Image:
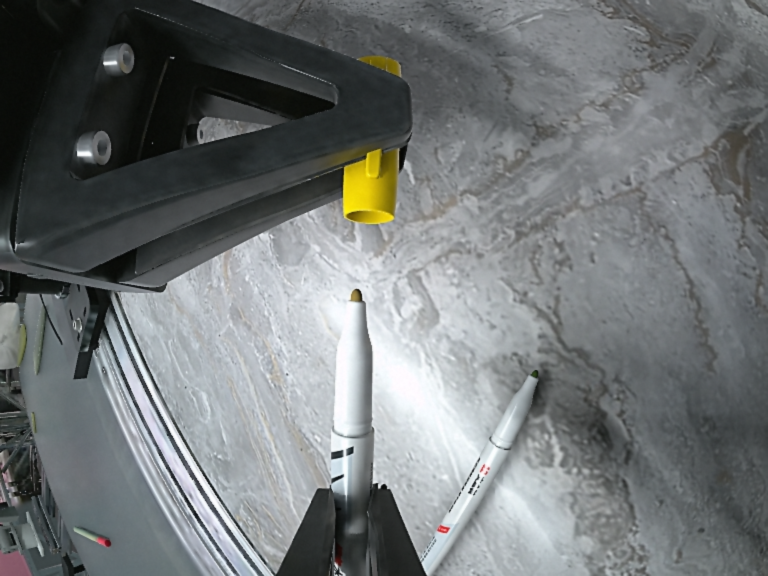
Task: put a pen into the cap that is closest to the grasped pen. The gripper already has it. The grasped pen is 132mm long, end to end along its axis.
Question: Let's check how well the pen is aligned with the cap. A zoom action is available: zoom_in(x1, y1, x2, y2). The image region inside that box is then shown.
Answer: zoom_in(250, 180, 510, 440)
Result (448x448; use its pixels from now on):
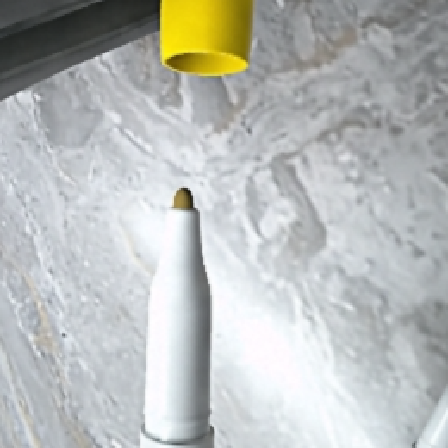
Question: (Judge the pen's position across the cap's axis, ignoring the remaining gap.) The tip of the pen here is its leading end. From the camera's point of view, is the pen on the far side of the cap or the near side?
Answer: The far side
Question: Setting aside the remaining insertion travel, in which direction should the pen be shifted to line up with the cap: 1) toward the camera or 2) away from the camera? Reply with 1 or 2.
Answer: 1
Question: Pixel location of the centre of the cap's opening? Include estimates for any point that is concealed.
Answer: (205, 64)
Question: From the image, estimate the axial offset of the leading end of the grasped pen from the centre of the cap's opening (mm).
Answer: 15.0 mm
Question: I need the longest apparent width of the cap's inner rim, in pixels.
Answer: 77 px
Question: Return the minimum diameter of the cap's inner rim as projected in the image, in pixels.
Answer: 21 px
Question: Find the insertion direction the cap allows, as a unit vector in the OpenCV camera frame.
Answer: [0.03, -0.99, 0.10]
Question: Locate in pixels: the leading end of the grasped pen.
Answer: (184, 186)
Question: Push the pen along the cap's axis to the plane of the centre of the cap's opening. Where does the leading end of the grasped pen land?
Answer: (189, 70)
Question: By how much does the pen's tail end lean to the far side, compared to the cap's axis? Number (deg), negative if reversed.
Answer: 9
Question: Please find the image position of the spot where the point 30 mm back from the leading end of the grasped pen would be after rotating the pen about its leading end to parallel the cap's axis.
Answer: (176, 424)
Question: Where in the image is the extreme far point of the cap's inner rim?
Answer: (204, 74)
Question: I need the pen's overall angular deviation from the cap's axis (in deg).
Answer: 9°
